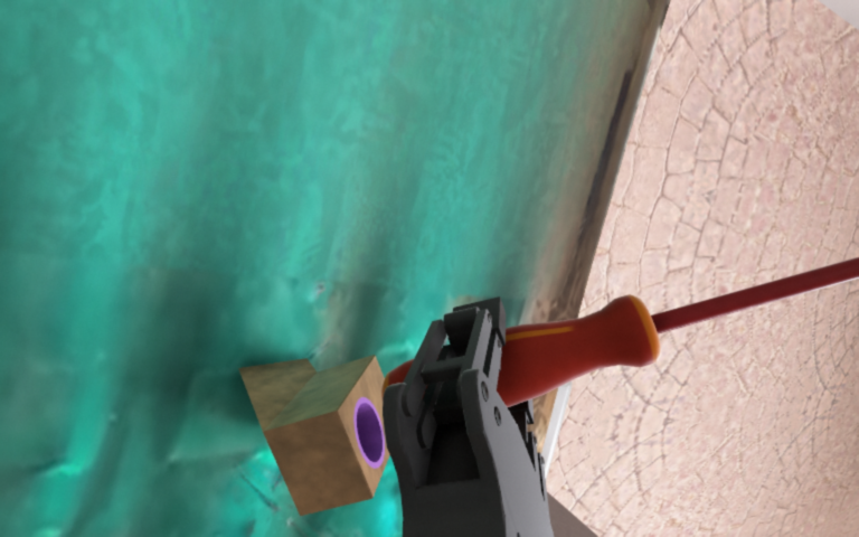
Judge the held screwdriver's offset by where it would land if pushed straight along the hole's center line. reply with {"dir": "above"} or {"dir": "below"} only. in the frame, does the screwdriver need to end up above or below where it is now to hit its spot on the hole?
{"dir": "below"}

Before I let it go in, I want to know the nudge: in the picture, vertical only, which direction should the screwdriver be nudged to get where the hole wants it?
Down

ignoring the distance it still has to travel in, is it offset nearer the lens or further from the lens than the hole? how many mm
nearer the lens, 31.5 mm

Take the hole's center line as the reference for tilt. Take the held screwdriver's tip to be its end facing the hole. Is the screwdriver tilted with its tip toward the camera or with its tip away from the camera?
It's tilted 2° with its tip toward the camera.
